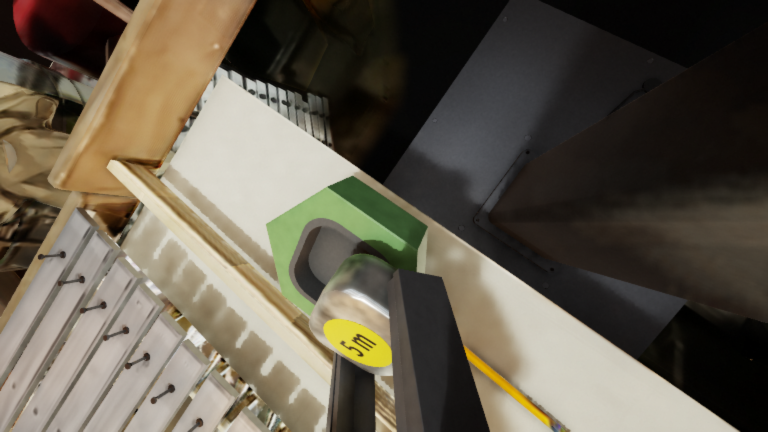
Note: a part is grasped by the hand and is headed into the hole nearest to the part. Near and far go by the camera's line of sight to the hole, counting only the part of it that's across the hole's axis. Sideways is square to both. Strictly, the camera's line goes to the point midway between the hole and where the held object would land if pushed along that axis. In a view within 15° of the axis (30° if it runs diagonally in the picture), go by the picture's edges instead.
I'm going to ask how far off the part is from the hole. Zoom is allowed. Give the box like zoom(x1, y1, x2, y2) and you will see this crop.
zoom(180, 2, 610, 432)
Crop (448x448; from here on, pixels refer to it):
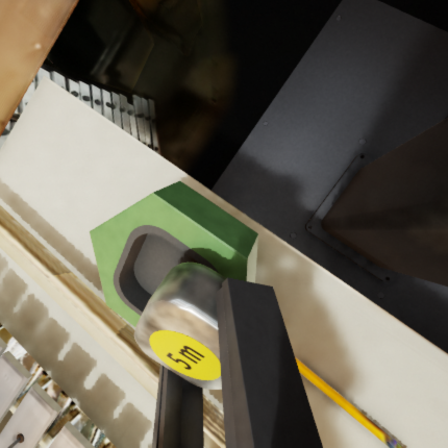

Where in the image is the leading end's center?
(207, 307)

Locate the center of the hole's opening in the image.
(162, 286)

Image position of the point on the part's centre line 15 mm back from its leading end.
(197, 330)

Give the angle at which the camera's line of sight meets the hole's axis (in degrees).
49

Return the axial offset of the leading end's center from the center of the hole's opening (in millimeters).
9.0

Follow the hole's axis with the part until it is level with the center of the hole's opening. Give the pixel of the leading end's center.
(213, 297)

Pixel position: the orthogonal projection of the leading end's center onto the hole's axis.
(155, 295)

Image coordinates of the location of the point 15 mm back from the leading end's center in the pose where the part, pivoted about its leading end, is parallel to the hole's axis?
(196, 327)

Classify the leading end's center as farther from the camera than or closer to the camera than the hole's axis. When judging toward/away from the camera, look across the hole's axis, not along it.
closer

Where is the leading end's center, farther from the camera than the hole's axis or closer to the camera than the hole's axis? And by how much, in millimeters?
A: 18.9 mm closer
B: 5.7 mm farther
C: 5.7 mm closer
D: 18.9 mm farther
A

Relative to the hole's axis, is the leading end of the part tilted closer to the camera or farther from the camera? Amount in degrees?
9 degrees closer

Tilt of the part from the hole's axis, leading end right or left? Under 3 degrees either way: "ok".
left
